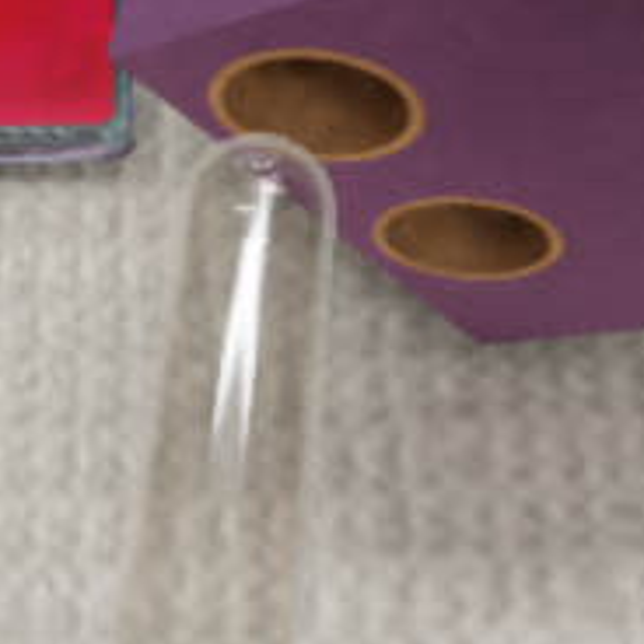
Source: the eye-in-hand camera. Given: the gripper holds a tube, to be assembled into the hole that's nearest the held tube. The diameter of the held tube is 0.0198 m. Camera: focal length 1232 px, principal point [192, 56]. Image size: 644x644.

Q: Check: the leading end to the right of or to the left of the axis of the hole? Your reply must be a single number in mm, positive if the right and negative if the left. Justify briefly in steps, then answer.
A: Leading end at [266, 144], hole at [315, 109]
Gap along the axis ≈ 5.4 mm
Pushed straight in, it lands at [271, 109]
Its miss has a component of 43.5 px to the left
Scale that way ≈ 7.51 px/mm
Offset = 43.5 / 7.51 = 5.8 mm
Answer: -5.8

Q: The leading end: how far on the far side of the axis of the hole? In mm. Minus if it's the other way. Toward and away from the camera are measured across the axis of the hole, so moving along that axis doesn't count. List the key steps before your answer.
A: Leading end at [266, 144], hole at [315, 109]
Gap along the axis ≈ 5.4 mm
Pushed straight in, it lands at [271, 109]
Its miss has a component of 6.1 px further from the camera
Scale that way ≈ 3.77 px/mm
Offset = 6.1 / 3.77 = 1.6 mm
Answer: 1.6

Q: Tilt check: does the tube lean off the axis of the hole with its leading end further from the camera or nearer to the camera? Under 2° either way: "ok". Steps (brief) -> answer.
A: If it were straight, the tube would be seen about 62° from end-on
It's seen about 61° from end-on
Its rear end leans 62 - 61 = 1° nearer to the camera, so its leading end points further from the camera
Answer: ok

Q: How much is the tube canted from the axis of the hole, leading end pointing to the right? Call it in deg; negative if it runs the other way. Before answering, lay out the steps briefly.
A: Leading end at [266, 144]
50 mm back along its center line: [217, 538]
If it were straight, that would be at [208, 538]
The difference has a component of 9.1 px to the right
At about 9.08 px/mm, that's 9.1 / 9.08 = 1.0 mm
Its rear end leans asin(1.0 / 50) = 1° that way, so its leading end points to the left
Answer: -1

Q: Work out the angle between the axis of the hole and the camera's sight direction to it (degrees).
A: 60

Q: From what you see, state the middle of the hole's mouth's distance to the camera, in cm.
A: 16.5 cm

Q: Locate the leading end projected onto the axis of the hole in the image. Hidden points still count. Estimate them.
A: [310, 144]

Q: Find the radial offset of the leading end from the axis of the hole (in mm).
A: 6.0
